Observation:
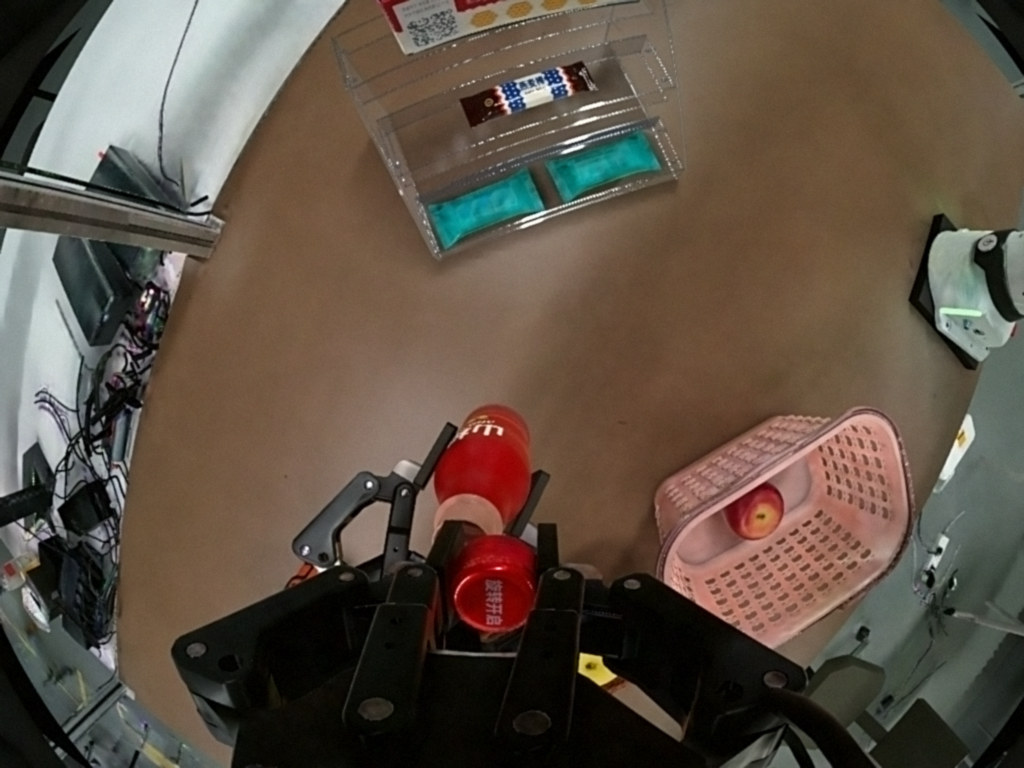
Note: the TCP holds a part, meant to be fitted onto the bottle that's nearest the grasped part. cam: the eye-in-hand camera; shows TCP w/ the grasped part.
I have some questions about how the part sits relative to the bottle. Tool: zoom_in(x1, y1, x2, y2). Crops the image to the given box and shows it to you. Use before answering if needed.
zoom_in(400, 420, 640, 660)
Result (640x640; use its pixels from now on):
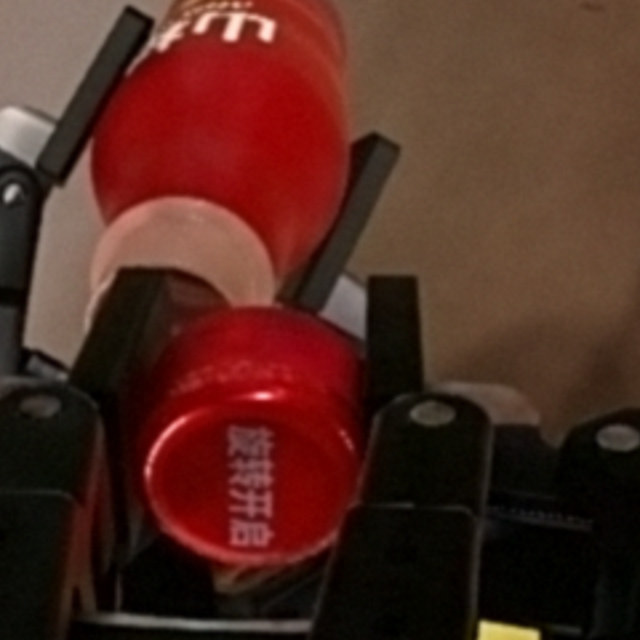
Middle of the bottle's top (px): (165, 335)
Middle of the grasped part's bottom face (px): (260, 396)
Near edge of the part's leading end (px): (286, 305)
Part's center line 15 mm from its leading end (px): (252, 466)
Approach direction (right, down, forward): [0.05, -0.12, 0.99]
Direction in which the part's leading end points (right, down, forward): [0.03, -0.18, 0.98]
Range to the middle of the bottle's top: 17.5 cm
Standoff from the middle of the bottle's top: 18 mm
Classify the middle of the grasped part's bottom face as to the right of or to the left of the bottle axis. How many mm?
Right, 14 mm
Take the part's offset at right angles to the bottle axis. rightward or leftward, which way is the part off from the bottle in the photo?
rightward
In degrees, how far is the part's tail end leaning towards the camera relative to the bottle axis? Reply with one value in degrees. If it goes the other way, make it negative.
-3
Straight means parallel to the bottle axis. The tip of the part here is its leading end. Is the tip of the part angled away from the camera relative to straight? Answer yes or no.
no
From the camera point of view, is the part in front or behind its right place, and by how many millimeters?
In front, 5 mm
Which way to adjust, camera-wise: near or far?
Far.
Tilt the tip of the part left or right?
Right
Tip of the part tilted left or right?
Left
